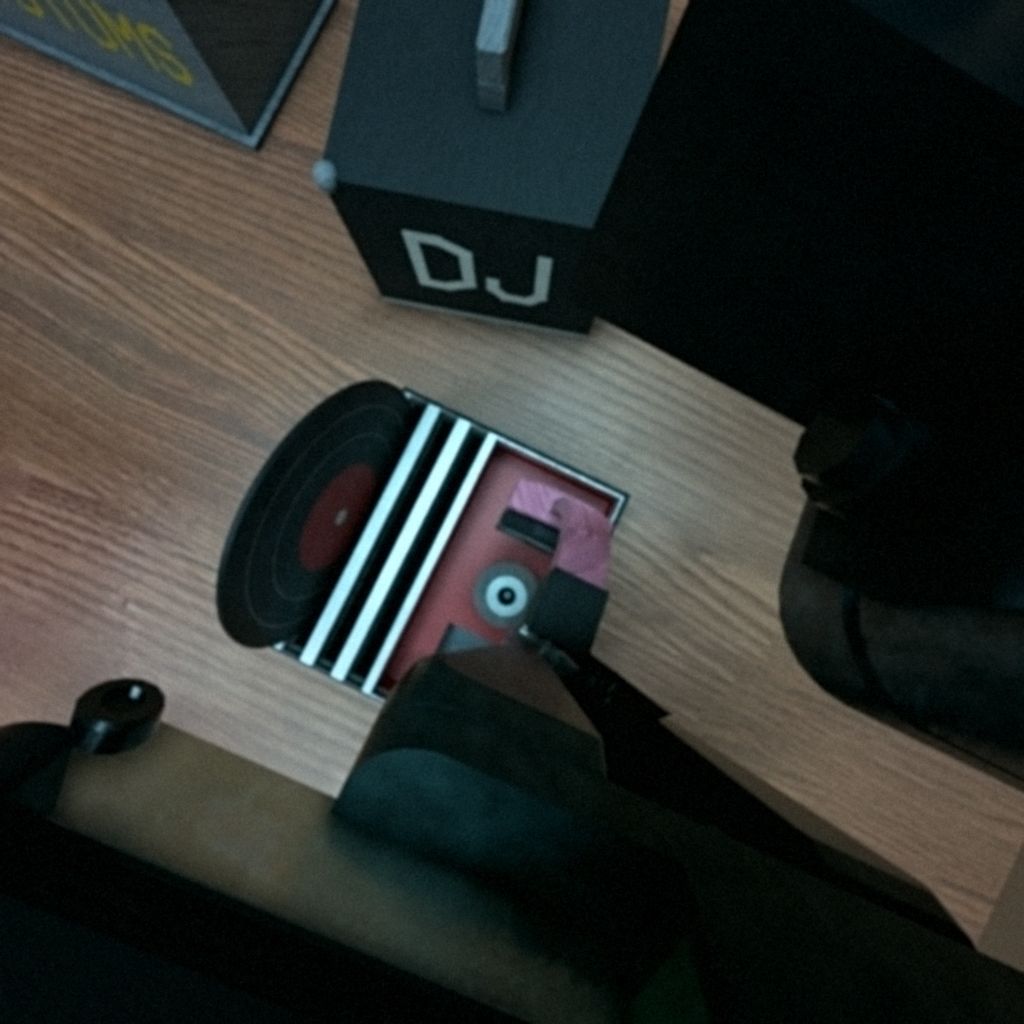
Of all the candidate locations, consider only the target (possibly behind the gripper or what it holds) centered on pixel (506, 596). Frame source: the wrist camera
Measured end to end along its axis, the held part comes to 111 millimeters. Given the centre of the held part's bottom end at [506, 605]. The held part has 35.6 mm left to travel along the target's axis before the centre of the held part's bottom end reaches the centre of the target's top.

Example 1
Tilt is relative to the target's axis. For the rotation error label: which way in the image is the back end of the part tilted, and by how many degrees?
Right, 5°
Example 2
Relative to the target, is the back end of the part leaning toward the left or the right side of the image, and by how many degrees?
Toward the right side, 5 degrees
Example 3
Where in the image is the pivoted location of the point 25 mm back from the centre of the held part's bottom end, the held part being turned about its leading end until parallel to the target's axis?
[505, 613]
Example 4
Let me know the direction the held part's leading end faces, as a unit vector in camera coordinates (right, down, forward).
[-0.09, 0.04, 1.00]
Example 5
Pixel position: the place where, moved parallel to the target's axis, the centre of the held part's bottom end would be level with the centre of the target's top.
[506, 595]
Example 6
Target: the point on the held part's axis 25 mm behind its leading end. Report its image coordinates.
[510, 614]
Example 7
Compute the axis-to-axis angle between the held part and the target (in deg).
5
